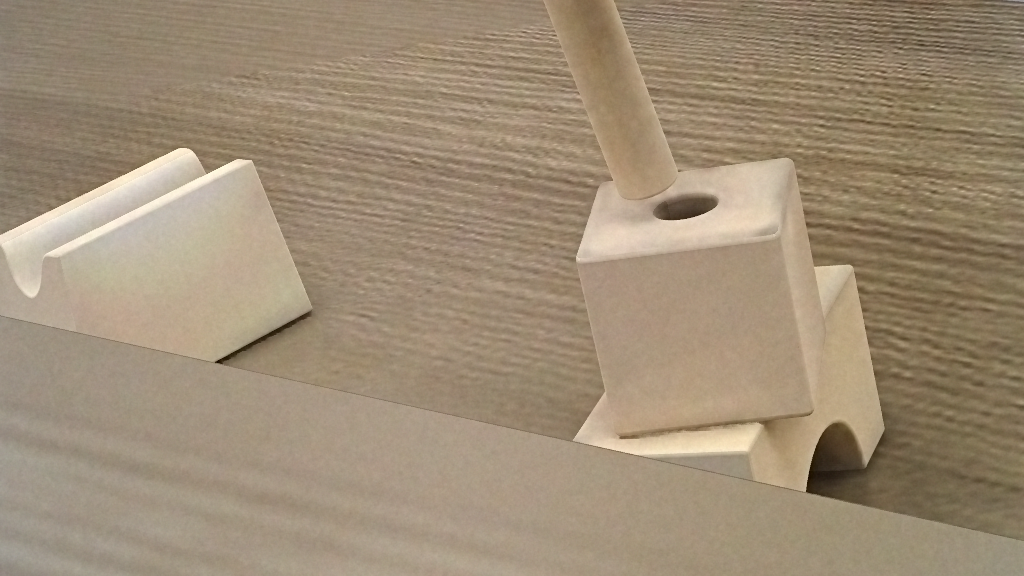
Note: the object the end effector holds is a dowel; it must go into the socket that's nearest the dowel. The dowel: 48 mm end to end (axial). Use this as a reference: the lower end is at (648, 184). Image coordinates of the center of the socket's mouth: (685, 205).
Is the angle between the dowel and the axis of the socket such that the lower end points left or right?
right
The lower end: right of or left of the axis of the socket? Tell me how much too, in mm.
left, 4.6 mm
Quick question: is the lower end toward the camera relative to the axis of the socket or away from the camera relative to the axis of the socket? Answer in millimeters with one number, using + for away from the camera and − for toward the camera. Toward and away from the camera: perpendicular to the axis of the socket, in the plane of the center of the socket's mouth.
-0.3
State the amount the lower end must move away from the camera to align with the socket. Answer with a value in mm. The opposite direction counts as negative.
0.3
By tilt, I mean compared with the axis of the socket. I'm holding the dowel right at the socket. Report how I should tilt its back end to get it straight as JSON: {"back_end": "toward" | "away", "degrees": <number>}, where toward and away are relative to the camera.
{"back_end": "away", "degrees": 6}
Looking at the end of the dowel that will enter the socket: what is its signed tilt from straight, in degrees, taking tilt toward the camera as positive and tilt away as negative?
-6°
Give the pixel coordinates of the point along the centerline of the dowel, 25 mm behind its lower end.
(593, 38)
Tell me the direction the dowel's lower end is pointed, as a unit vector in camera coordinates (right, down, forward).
[0.34, 0.82, 0.47]
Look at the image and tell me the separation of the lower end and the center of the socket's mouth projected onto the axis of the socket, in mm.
4.6 mm
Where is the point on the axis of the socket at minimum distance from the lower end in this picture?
(679, 177)
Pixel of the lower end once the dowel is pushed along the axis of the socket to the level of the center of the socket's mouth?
(655, 212)
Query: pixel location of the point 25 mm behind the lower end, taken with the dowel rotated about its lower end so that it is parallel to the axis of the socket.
(614, 25)
